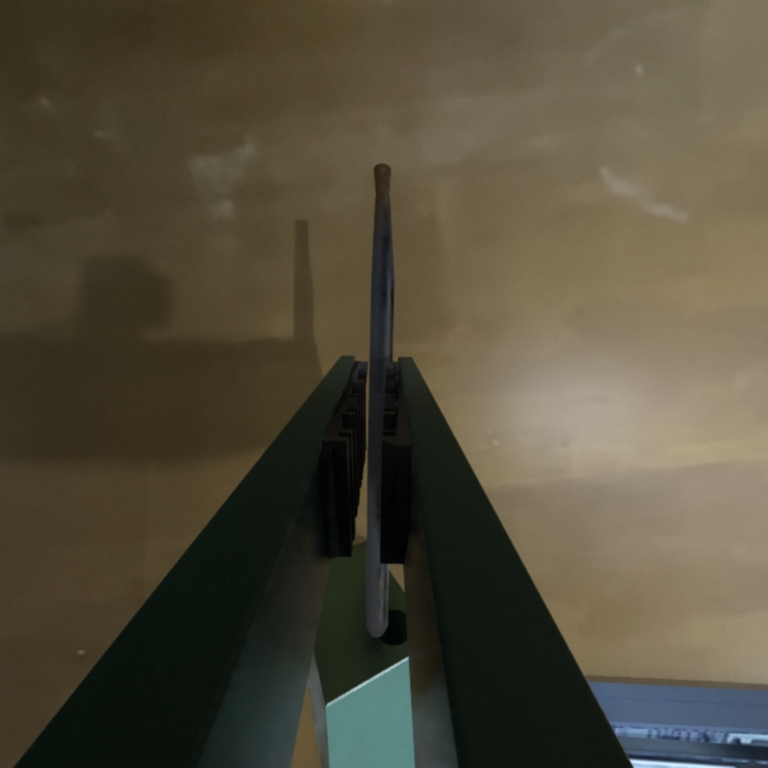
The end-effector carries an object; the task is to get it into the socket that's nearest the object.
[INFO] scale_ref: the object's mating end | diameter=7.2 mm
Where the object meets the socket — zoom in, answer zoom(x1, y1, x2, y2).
zoom(280, 540, 470, 730)
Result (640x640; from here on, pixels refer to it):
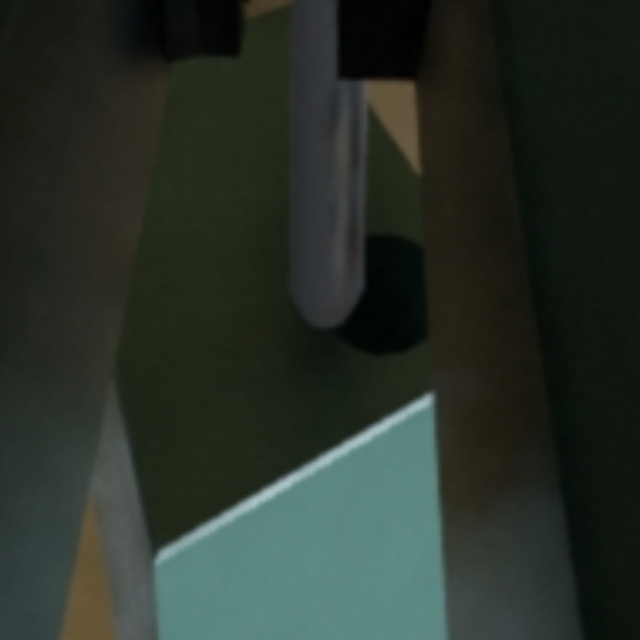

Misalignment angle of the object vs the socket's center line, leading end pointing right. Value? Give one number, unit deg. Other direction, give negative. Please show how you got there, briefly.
Leading end at [325, 301]
20 mm back along its center line: [327, 106]
If it were straight, that would be at [316, 106]
The difference has a component of 11.9 px right
At about 10.51 px/mm, that's 11.9 / 10.51 = 1.1 mm
Its rear end leans asin(1.1 / 20) = 3° that way, so its leading end points left
So: -3

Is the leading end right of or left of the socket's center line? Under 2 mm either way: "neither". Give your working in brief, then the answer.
Leading end at [325, 301], socket at [383, 290]
Gap along the axis ≈ 1.8 mm
Pushed straight in, it lands at [326, 319]
Its miss has a component of 58.7 px left
Scale that way ≈ 10.17 px/mm
Offset = 58.7 / 10.17 = 5.8 mm
So: Left

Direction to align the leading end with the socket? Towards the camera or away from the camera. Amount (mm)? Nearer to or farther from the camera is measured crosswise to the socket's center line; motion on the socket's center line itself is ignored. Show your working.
Leading end at [325, 301], socket at [383, 290]
Gap along the axis ≈ 1.8 mm
Pushed straight in, it lands at [326, 319]
Its miss has a component of 23.9 px towards the camera
Scale that way ≈ 9.84 px/mm
Offset = 23.9 / 9.84 = 2.4 mm
So: Away, 2.4 mm
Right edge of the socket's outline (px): [447, 285]
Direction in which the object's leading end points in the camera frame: [-0.01, 1.00, 0.07]
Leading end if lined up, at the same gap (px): [382, 273]
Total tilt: 3°
